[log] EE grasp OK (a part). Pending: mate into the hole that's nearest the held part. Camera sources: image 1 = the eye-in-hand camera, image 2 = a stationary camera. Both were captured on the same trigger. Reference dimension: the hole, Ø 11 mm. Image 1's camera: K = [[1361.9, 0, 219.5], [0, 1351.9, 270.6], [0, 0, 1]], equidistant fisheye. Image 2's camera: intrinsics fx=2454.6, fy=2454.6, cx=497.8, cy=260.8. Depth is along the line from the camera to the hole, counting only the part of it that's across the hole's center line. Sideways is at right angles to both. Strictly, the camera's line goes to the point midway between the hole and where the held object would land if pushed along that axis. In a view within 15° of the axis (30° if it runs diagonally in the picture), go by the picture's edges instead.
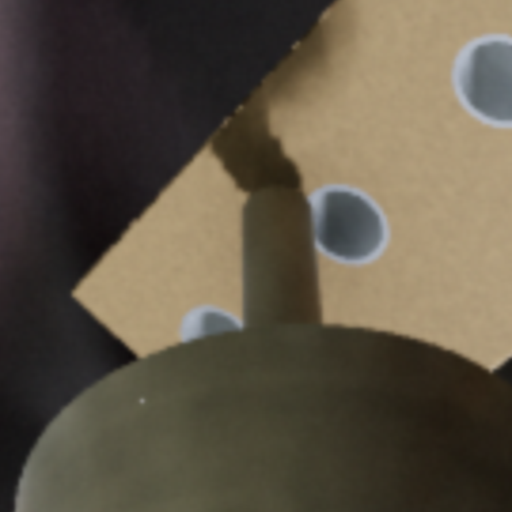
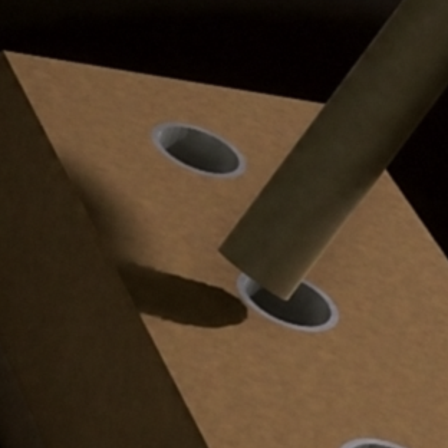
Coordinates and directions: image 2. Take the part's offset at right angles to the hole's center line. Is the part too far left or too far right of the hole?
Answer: left
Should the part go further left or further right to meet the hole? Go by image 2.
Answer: right
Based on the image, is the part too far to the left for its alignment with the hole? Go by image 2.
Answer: Yes
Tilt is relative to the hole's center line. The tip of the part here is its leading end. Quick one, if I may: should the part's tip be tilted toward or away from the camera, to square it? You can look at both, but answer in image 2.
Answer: Away
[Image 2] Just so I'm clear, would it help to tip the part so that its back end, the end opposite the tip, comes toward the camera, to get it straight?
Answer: Yes
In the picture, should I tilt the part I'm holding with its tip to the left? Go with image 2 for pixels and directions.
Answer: No
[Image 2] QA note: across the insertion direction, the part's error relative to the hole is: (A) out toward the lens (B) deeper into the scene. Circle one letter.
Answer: A
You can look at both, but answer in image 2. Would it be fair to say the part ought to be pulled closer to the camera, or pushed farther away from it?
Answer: pushed
